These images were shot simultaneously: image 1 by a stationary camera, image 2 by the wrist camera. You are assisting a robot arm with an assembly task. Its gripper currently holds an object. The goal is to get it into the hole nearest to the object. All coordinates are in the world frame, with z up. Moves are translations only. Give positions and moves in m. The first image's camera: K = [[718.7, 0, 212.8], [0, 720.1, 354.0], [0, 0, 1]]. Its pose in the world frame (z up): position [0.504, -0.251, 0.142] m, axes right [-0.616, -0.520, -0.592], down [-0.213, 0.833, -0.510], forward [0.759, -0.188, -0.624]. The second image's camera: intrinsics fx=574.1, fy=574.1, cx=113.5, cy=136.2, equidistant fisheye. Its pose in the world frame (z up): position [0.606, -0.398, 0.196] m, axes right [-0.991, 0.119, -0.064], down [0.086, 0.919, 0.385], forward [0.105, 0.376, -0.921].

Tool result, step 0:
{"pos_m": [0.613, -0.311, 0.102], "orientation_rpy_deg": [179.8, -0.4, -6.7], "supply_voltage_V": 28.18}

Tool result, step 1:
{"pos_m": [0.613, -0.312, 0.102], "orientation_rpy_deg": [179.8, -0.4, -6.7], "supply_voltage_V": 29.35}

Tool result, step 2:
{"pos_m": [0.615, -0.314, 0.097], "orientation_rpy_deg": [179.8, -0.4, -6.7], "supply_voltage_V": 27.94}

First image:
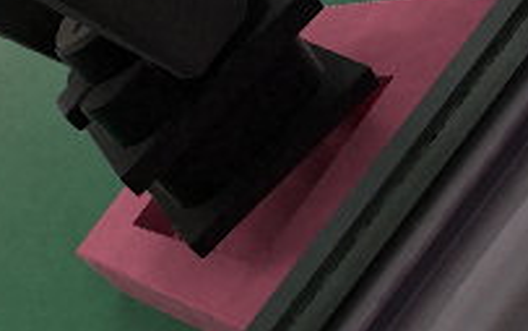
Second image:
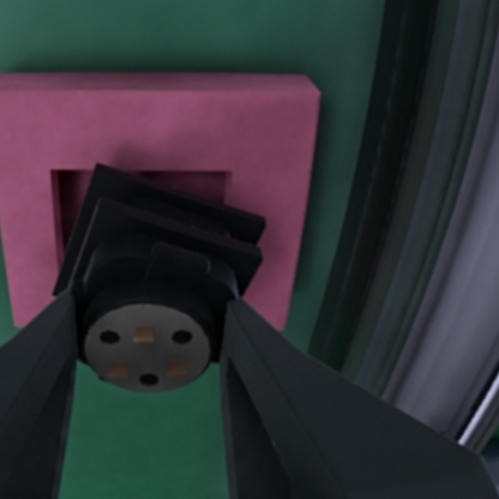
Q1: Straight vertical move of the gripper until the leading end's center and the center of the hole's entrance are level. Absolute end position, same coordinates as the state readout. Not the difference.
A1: [0.615, -0.314, 0.091]
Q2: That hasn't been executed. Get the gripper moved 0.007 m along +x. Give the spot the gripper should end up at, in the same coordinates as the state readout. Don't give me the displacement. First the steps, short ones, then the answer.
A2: Now at [0.615, -0.314, 0.097]
Move by [0.007, 0.000, 0.000]
x: 0.615 + 0.007 = 0.622
y: -0.314 + 0.000 = -0.314
z: 0.097 + 0.000 = 0.097
Final answer: [0.622, -0.314, 0.097]
